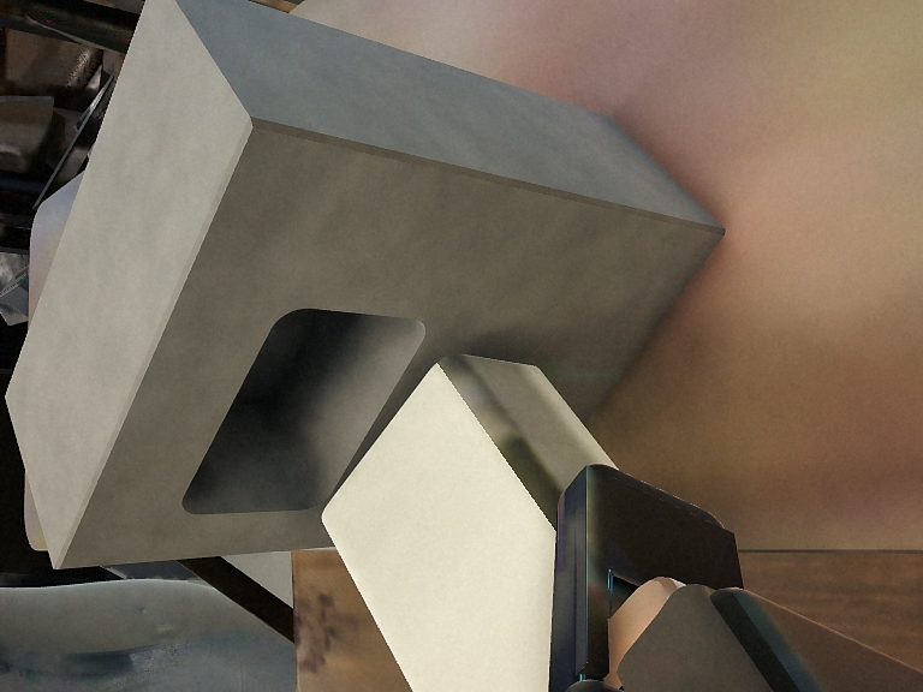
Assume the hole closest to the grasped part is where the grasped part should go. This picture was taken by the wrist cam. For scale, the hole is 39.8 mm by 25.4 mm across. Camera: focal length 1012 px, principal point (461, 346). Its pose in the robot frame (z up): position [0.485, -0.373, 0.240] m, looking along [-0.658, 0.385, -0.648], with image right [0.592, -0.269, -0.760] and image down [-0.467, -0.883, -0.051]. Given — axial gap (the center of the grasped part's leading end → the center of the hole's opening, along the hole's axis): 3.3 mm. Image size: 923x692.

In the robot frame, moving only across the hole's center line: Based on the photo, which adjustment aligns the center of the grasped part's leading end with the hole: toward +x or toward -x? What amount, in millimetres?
1.8 mm +x

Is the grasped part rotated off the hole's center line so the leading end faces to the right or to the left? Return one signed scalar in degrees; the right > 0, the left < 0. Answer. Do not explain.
-1

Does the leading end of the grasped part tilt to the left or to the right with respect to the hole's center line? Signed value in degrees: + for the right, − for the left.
-1

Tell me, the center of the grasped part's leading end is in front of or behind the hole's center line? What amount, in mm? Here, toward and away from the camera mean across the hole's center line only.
17.1 mm behind

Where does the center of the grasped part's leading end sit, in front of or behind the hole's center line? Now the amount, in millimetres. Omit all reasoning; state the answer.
17.1 mm behind

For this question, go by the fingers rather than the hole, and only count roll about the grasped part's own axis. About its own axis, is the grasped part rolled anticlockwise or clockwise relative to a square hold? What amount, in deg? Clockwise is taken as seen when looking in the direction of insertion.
9° clockwise

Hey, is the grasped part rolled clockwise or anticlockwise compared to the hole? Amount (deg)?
6° clockwise

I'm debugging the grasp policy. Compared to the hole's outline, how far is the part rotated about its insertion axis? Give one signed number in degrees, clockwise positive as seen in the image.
6°

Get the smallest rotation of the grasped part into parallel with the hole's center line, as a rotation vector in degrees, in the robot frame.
[-1, -1, 0]

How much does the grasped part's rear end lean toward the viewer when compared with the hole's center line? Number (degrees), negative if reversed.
-1

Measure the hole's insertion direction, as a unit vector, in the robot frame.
[-0.36, 0.93, 0.00]
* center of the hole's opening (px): (303, 419)
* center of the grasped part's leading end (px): (428, 443)
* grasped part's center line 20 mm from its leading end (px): (491, 542)
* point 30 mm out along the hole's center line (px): (391, 586)
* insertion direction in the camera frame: [-0.46, -0.66, 0.59]
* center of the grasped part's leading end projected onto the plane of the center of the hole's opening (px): (419, 428)
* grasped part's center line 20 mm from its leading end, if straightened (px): (489, 542)
